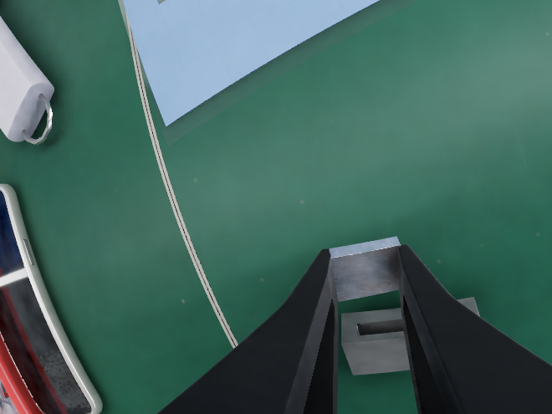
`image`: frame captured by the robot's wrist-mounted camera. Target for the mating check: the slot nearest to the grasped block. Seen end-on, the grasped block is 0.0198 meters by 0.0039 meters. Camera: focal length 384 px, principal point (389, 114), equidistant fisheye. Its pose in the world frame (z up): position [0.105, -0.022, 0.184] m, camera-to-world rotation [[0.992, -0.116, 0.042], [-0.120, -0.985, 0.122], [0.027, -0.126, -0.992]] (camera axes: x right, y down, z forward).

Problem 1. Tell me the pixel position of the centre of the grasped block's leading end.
(368, 291)

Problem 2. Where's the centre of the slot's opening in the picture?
(385, 326)

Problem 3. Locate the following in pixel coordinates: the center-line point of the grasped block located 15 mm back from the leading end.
(365, 258)

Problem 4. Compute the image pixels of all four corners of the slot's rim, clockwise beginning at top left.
(356, 323), (412, 317), (414, 329), (357, 335)

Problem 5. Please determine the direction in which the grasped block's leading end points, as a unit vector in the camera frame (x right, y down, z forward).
[0.02, 0.91, 0.42]

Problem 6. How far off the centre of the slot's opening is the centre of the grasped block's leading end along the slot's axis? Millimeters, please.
32 mm

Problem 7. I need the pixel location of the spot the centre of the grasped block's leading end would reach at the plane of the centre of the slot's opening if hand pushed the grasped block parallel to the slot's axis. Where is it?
(378, 340)

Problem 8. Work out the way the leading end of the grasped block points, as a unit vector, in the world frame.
[-0.07, -0.85, -0.53]

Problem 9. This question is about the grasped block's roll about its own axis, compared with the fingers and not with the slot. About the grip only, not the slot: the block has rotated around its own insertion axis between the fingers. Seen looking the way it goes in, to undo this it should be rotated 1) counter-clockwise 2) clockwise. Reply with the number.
2

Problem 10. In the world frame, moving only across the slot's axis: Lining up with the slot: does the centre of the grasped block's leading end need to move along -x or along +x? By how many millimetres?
+x, 3 mm

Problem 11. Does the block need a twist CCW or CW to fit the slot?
It needs an 11° twist CW.

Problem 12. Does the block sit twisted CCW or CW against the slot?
It sits twisted 11° CCW.

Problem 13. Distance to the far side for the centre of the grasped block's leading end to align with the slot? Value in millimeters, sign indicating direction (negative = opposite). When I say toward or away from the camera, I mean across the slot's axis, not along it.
6

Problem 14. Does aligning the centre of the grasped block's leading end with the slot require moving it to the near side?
no

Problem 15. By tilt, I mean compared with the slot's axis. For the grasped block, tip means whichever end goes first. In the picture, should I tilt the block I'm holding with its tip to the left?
No

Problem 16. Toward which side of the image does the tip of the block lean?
Left
